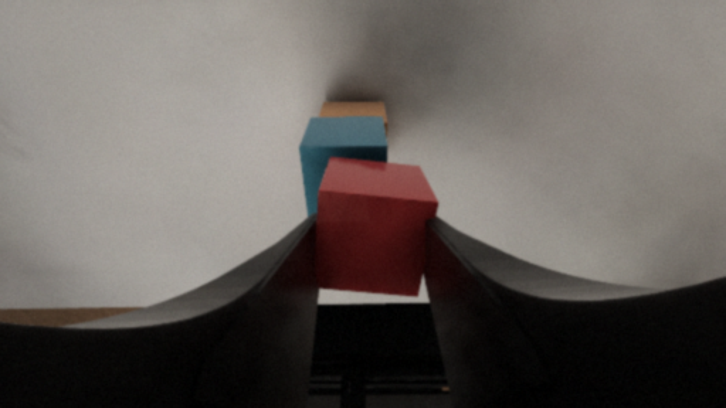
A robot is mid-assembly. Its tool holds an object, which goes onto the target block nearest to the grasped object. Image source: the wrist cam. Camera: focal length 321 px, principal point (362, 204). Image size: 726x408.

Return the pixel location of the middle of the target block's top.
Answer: (345, 184)

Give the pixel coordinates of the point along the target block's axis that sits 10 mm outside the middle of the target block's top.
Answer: (344, 196)

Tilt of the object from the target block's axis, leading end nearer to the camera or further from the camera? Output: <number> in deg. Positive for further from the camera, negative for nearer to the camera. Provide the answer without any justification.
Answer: 10

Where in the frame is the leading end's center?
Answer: (370, 202)

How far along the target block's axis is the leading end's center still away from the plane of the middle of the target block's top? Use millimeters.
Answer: 9.2 mm

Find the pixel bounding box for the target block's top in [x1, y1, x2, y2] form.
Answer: [298, 145, 388, 218]

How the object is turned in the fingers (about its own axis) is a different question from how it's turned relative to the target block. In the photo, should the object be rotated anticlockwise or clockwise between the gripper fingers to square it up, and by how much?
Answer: It should be rotated 10° anticlockwise between the fingers.

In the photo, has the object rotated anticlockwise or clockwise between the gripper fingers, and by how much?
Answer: It has rotated 10° clockwise between the fingers.

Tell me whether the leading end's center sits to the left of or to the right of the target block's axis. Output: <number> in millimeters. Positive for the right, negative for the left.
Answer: 12.0

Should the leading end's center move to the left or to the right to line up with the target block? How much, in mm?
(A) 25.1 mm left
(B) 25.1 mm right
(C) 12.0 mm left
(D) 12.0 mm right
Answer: C

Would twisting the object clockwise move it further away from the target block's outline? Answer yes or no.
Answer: Yes

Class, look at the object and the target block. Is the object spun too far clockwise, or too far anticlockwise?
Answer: clockwise

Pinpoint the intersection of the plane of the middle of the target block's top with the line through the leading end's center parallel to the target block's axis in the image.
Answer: (369, 191)

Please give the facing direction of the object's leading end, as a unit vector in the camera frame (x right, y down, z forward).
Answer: [0.00, -0.41, 0.91]

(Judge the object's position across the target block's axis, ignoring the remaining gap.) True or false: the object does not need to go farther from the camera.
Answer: True
